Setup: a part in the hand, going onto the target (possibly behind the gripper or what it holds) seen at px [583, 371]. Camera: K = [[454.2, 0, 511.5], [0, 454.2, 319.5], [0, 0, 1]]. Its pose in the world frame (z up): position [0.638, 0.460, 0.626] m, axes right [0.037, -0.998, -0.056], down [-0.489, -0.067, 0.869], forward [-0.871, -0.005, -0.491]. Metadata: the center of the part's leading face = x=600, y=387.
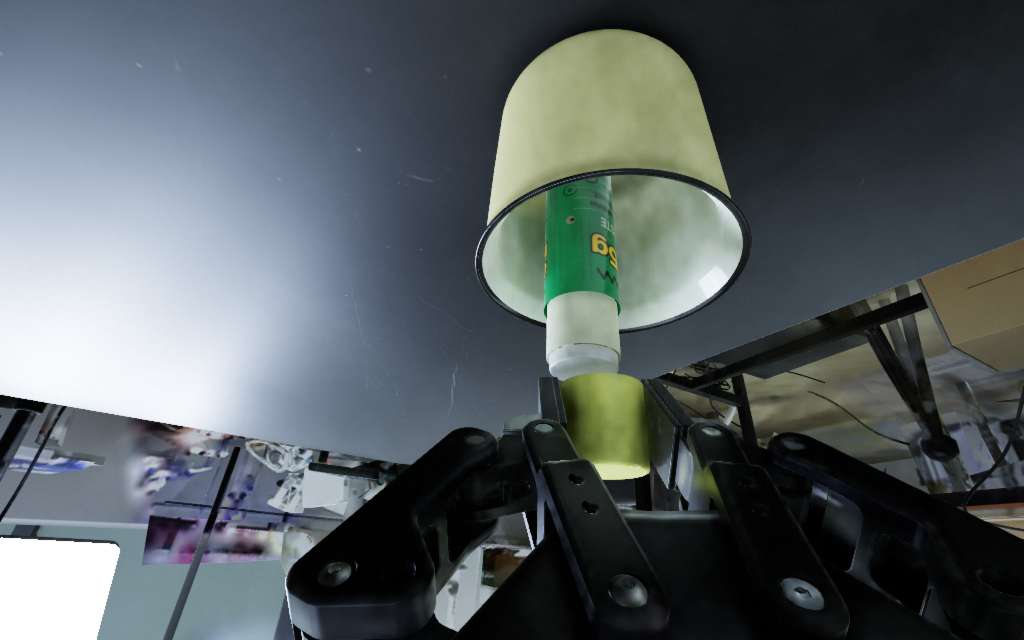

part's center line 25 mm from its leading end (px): x=603, y=458
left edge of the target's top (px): x=549, y=372
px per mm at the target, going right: 2.8
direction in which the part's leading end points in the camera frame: [0.05, -0.88, 0.47]
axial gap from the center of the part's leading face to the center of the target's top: 4.2 mm
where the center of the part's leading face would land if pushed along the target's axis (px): x=599, y=377
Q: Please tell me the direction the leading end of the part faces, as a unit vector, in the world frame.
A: [0.02, 0.01, -1.00]
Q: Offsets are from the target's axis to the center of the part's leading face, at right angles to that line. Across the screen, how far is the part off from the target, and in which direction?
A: 5.8 mm to the right
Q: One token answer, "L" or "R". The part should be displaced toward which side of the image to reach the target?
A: L
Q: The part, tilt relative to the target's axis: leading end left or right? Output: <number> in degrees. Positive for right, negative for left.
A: 0
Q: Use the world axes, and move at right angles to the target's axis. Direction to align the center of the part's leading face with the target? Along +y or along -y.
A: +y
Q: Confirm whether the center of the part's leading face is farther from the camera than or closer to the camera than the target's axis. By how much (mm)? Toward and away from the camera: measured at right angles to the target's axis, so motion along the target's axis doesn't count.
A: farther, 5.1 mm
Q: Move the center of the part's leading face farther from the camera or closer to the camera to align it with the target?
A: closer
